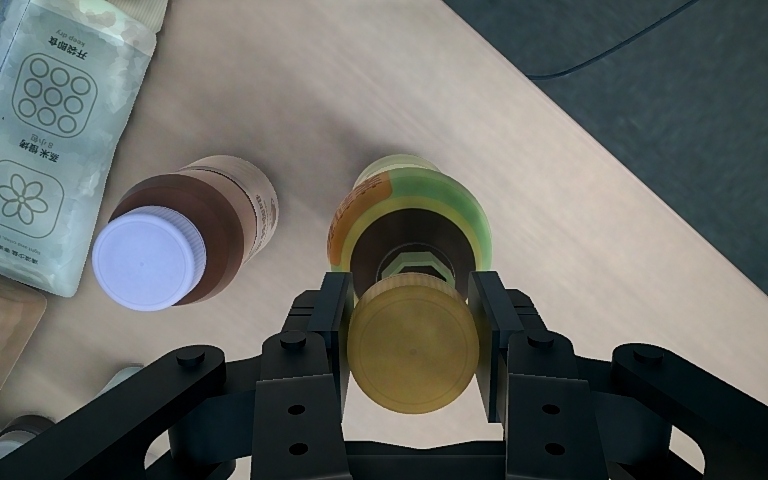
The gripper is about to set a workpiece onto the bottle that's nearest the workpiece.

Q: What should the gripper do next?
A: Swing the workpiece's tail end 8 degrees further from the camera, pivoting on its leading end. Shift the workpiece 4 mm to the right and 8 mm further from the camera. Then guide it straight on.
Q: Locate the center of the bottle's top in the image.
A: (418, 296)
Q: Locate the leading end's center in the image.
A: (411, 333)
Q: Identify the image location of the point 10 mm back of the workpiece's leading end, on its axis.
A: (412, 344)
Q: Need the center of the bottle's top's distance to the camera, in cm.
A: 20.6 cm
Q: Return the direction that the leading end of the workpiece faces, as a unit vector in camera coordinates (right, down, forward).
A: [0.02, -0.10, 0.99]
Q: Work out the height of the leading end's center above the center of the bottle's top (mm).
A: 51 mm
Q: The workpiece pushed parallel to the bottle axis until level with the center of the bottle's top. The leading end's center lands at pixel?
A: (403, 276)
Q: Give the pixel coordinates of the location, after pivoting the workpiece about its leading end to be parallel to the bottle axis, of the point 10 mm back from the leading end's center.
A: (413, 349)
